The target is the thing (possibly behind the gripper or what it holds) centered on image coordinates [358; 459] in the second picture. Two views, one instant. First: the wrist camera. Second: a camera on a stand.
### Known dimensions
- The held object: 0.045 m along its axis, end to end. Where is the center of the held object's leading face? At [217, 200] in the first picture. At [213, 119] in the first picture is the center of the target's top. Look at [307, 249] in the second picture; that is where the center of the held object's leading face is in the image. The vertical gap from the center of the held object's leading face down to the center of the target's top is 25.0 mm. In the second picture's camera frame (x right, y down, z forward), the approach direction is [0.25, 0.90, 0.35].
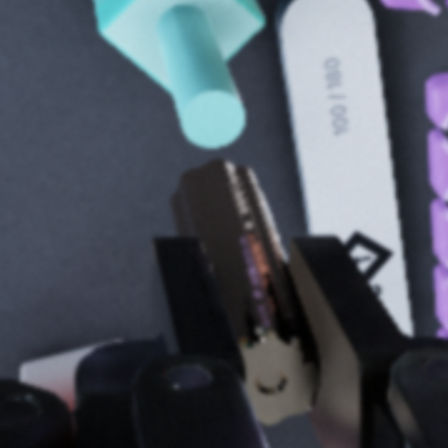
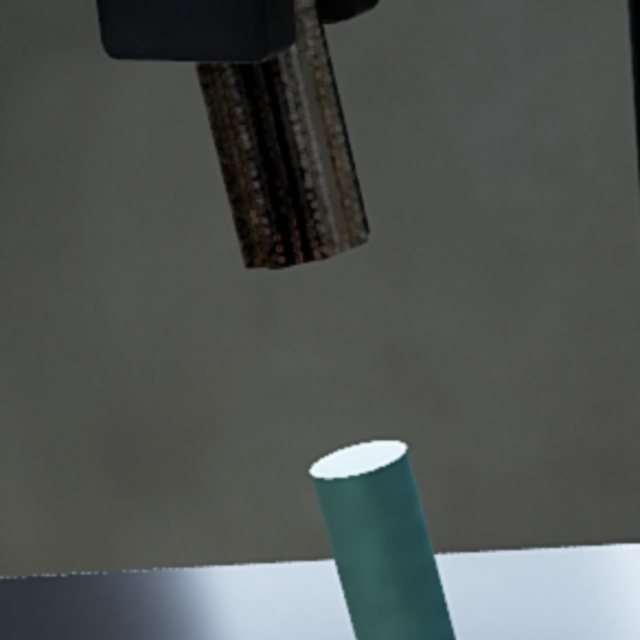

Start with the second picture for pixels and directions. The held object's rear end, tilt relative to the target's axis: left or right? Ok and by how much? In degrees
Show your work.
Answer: Leading end at [307, 249]
20 mm back along its center line: [267, 78]
If it were straight, that would be at [263, 79]
The difference has a component of 4.6 px right
At about 8.84 px/mm, that's 4.6 / 8.84 = 0.5 mm
Its rear end leans asin(0.5 / 20) = 1° that way, so its leading end points left
Final answer: 1° right
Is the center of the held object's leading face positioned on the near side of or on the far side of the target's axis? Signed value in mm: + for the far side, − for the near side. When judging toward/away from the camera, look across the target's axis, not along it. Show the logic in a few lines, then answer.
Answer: The second picture: leading end at [307, 249], target at [358, 459]
The first picture: leading end at [217, 200], target at [213, 119]
Let g be the gap along the axis, d the offset away from the second picture's camera, and s the offset to the right in the second picture
s ≈ 0.6 mm
In the second picture it looks 25.0 mm out along the axis: 0.96 g + 0.28 d = 25.0
In the first picture it looks -3.6 mm across the axis (right is positive): -0.97 d - 0.24 s = -3.6
Solving: g = 25.0 mm, d = 3.6 mm
Final answer: +3.6
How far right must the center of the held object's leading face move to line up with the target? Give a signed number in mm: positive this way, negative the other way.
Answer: -0.6
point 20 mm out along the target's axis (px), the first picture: [232, 176]
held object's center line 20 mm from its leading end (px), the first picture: [238, 270]
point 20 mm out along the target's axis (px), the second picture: [315, 298]
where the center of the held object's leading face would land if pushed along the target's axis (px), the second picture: [360, 449]
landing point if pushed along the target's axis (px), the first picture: [195, 126]
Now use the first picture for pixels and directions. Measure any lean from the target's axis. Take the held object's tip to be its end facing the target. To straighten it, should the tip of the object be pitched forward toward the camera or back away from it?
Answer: The tip should be pitched forward toward the camera.
